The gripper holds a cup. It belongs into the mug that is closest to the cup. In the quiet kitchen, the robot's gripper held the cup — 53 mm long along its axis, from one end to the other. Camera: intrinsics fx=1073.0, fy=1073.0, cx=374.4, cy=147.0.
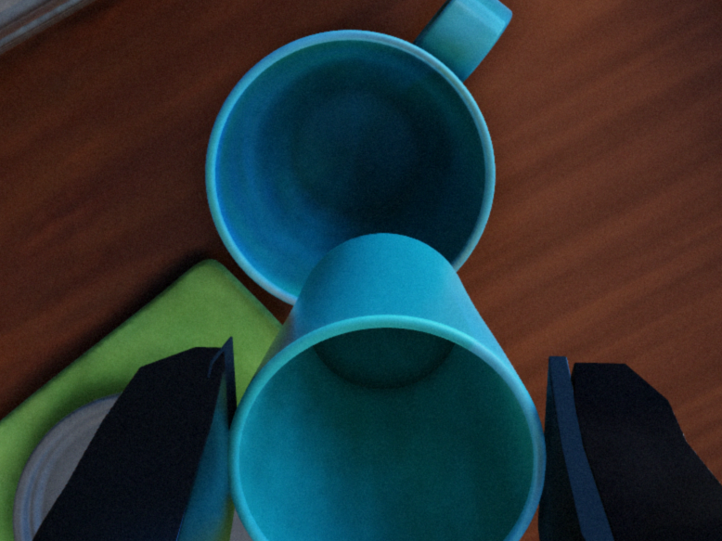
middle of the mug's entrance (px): [349, 176]
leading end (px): [383, 311]
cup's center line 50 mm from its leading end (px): [385, 454]
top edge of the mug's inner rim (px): [349, 39]
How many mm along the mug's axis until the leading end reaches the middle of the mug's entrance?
Unclear from nearly end-on: about 22 to 44 mm. A look from the side would settle it.
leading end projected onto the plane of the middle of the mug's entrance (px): [382, 277]
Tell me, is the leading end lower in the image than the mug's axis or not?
yes
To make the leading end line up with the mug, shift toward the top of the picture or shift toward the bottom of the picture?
up
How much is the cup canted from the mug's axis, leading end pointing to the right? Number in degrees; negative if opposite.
0
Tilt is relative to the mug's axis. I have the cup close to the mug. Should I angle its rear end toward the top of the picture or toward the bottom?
Top
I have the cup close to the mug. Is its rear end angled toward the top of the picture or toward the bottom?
Bottom
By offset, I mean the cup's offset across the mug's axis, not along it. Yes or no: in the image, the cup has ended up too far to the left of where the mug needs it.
No
